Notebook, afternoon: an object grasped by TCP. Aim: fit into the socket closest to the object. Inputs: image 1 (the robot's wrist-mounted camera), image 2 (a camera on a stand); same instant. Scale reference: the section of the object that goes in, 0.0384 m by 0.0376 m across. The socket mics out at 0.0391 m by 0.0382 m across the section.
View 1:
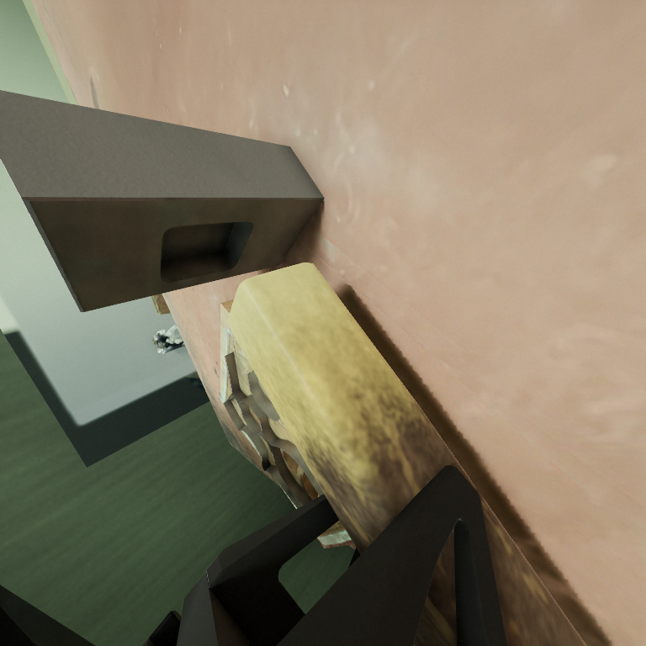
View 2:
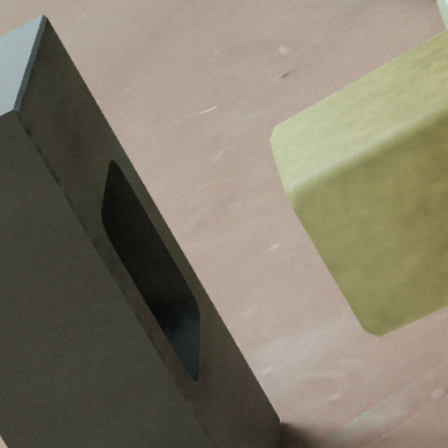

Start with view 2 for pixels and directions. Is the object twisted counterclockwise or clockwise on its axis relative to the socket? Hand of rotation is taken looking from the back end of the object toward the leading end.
counterclockwise
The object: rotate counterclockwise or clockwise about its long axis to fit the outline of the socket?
clockwise
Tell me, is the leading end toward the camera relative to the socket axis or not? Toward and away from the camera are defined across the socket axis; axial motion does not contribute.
no
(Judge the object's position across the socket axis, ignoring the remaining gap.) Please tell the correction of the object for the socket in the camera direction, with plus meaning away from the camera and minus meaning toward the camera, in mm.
-12.0 mm
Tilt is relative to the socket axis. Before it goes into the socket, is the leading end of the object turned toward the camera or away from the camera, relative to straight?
toward
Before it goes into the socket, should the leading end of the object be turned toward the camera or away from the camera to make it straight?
away
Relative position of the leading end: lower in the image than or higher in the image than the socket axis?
lower
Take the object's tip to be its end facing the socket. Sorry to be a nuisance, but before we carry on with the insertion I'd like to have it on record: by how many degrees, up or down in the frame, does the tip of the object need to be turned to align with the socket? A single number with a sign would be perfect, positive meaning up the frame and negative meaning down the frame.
+2°
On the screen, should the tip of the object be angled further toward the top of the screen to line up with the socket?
Yes
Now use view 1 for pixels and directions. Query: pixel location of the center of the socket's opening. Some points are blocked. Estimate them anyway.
(207, 253)
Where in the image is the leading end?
(267, 290)
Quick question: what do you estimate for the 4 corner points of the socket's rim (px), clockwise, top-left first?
(162, 227), (256, 220), (235, 268), (160, 284)
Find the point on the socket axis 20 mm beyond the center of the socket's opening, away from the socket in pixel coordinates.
(229, 288)
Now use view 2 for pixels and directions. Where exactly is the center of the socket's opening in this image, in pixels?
(153, 267)
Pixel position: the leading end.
(315, 235)
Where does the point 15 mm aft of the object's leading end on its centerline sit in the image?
(383, 200)
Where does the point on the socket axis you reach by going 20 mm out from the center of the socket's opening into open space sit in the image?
(244, 224)
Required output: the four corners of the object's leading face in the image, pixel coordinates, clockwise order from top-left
(262, 129), (343, 267), (370, 348), (283, 198)
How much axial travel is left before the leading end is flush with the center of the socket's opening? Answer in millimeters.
29.8 mm
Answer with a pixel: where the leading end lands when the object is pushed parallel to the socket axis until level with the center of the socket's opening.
(181, 297)
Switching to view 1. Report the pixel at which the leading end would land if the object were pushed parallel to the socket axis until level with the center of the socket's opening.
(235, 238)
